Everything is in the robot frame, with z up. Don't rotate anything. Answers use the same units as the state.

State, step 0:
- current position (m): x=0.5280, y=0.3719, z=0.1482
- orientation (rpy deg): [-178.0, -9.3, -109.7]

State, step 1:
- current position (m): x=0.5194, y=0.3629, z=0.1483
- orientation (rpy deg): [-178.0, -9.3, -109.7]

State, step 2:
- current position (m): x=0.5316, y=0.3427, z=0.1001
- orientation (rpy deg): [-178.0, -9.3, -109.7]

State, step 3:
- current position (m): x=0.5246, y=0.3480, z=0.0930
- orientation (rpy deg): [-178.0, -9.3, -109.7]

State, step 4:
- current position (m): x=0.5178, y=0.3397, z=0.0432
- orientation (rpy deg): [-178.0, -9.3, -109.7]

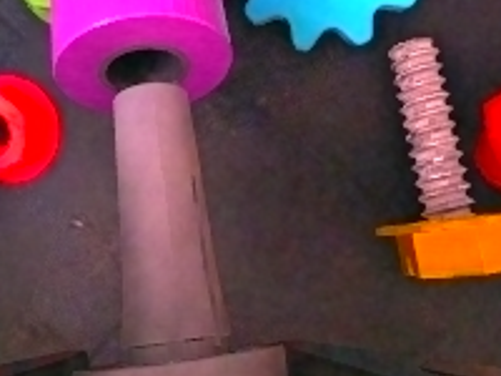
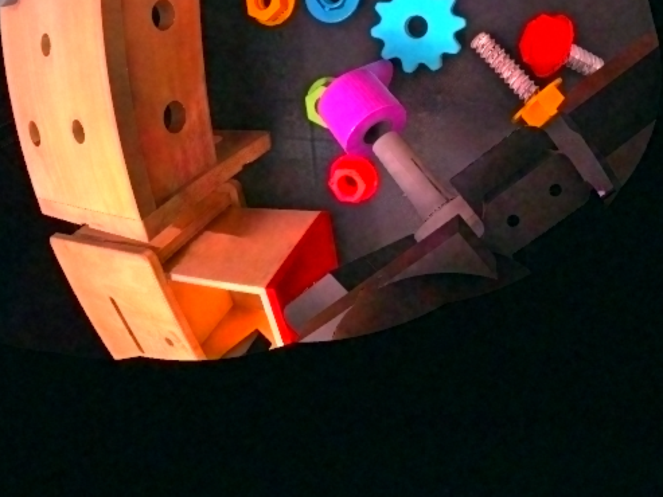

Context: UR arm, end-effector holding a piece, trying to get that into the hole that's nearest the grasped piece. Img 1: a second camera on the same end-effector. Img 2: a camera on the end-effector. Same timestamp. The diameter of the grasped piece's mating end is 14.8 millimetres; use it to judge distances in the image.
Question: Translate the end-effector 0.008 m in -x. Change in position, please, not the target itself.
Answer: x=-0.0080, y=0.0000, z=0.0000
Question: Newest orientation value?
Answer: [-178.0, -9.3, -109.7]
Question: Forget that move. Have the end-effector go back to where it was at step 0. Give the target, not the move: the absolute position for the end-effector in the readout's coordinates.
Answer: x=0.5280, y=0.3719, z=0.1482
